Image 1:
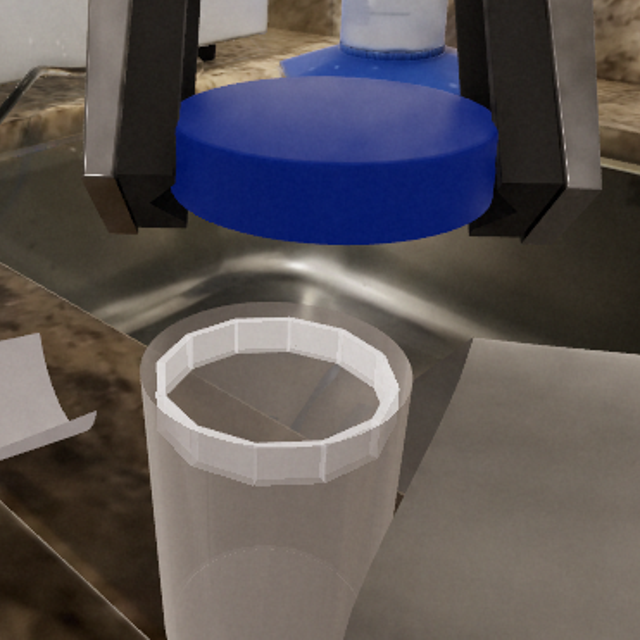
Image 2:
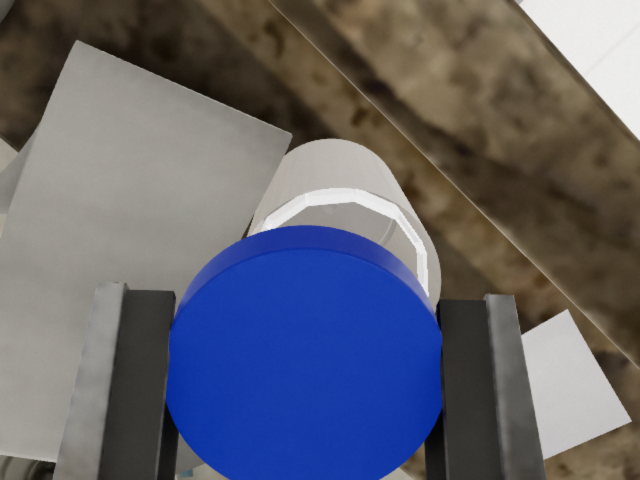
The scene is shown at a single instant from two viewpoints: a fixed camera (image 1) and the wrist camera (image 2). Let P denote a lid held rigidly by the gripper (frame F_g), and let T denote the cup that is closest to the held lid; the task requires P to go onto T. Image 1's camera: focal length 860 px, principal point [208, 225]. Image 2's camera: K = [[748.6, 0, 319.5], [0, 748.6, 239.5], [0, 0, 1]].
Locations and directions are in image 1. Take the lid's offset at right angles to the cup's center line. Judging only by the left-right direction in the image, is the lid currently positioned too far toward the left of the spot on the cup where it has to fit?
No
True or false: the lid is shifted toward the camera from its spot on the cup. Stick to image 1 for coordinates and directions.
True
